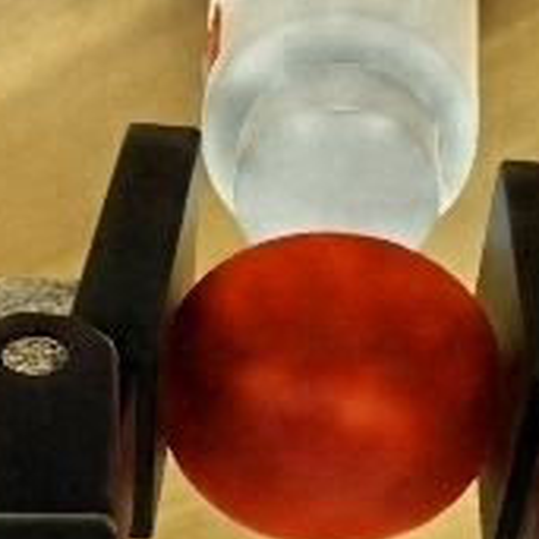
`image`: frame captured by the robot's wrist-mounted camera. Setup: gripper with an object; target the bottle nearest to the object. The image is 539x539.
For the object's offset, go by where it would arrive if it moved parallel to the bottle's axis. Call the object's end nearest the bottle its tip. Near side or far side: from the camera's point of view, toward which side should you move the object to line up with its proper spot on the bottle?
Far side
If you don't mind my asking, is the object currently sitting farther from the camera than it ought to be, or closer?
closer
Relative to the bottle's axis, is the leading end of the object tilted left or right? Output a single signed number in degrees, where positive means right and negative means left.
1
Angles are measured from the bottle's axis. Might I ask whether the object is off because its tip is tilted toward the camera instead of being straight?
No
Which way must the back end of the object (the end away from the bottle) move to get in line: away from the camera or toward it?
Away from the camera
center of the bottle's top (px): (335, 202)
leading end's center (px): (329, 373)
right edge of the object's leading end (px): (501, 380)
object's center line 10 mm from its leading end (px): (325, 445)
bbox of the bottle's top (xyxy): [231, 109, 441, 286]
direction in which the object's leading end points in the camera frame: [0.10, -0.61, 0.79]
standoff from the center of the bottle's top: 31.7 mm
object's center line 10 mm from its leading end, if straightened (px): (326, 449)
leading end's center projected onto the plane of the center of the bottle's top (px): (336, 180)
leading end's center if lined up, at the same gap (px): (328, 396)
